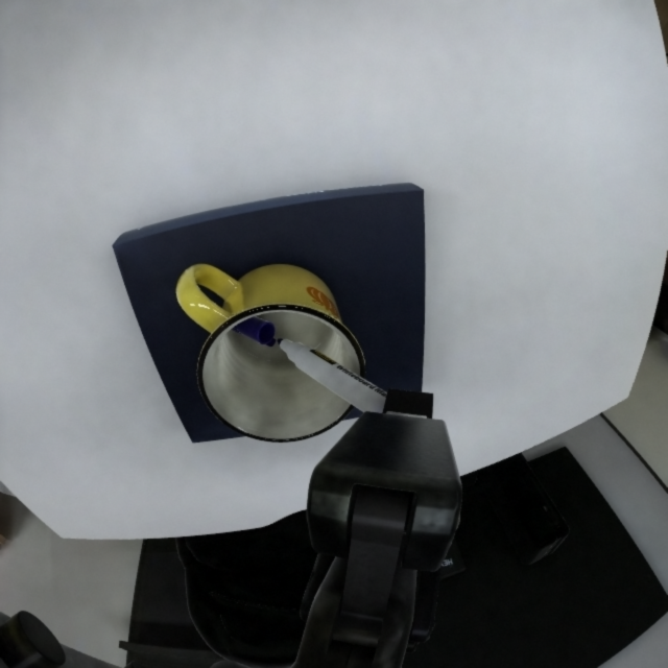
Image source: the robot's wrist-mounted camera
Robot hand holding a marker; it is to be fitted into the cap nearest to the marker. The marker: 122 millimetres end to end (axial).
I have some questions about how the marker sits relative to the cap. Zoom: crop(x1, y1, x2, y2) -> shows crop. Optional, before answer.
crop(210, 280, 320, 390)
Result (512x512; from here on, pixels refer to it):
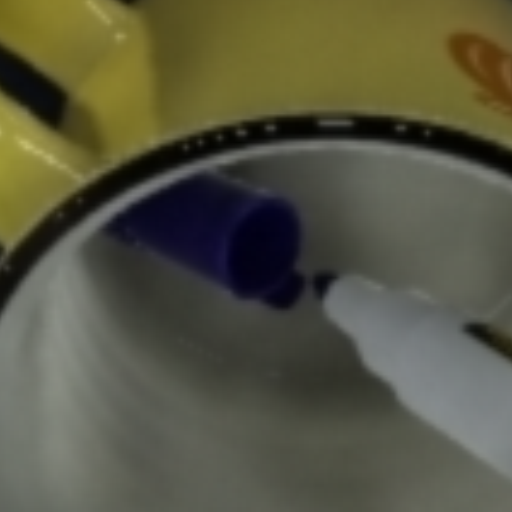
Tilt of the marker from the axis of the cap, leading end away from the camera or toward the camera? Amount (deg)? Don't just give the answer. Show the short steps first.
Leading end at (314, 277)
30 mm back along its center line: (445, 363)
If it were straight, that would be at (469, 346)
The difference has a component of 13.7 px toward the camera
At about 4.58 px/mm, that's 13.7 / 4.58 = 3.0 mm
Its rear end leans asin(3.0 / 30) = 6° that way, so its leading end points away from the camera
Answer: Away, 6°
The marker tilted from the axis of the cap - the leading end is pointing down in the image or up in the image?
Up
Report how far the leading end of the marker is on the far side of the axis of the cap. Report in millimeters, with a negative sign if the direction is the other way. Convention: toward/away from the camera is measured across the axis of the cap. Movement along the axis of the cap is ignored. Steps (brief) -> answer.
Leading end at (314, 277), cap at (262, 248)
Gap along the axis ≈ 7.4 mm
Pushed straight in, it lands at (280, 262)
Its miss has a component of 22.3 px away from the camera
Scale that way ≈ 4.8 px/mm
Offset = 22.3 / 4.8 = 4.6 mm
Answer: +4.6
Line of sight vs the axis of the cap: 45°
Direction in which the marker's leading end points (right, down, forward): [-0.67, -0.36, 0.65]
